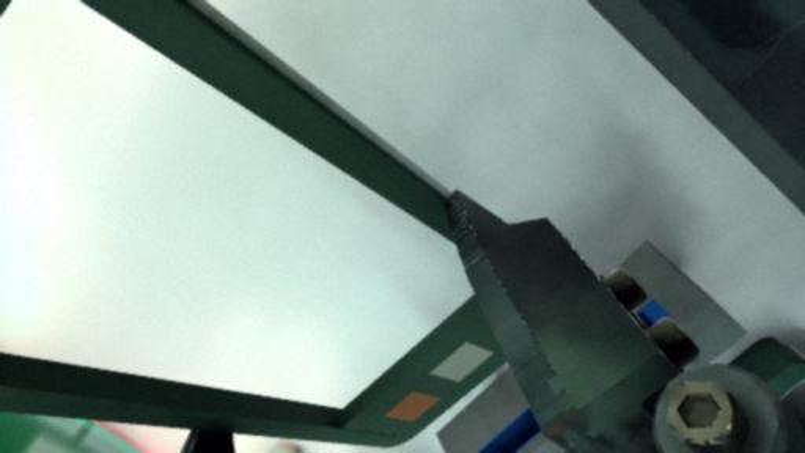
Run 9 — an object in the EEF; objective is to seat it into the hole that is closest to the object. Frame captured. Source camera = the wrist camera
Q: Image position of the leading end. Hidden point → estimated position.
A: (480, 370)

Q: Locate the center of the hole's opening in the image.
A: (563, 394)

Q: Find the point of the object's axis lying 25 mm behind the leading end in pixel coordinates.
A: (437, 356)

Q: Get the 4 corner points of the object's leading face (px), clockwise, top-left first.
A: (398, 424), (558, 291), (573, 309), (407, 444)

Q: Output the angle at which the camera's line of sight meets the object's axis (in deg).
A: 30

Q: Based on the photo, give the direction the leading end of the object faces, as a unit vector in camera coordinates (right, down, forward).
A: [0.59, 0.36, 0.73]

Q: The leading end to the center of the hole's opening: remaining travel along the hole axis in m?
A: 0.0355 m

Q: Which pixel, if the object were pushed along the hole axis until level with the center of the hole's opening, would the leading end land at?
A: (535, 386)

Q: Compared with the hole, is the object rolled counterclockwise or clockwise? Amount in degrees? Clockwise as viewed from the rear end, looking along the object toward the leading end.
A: 2° clockwise

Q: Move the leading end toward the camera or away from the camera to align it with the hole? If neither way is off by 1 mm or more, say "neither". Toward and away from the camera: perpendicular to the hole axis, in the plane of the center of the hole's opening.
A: toward

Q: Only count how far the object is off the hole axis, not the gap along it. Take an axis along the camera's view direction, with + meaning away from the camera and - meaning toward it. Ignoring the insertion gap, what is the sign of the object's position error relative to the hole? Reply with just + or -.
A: +

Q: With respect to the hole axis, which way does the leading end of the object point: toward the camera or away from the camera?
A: away

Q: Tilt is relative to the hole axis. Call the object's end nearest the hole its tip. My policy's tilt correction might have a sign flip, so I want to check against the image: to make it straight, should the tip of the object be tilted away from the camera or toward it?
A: The tip should be tilted toward the camera.

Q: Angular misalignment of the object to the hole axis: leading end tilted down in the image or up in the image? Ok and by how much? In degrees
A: 1° down
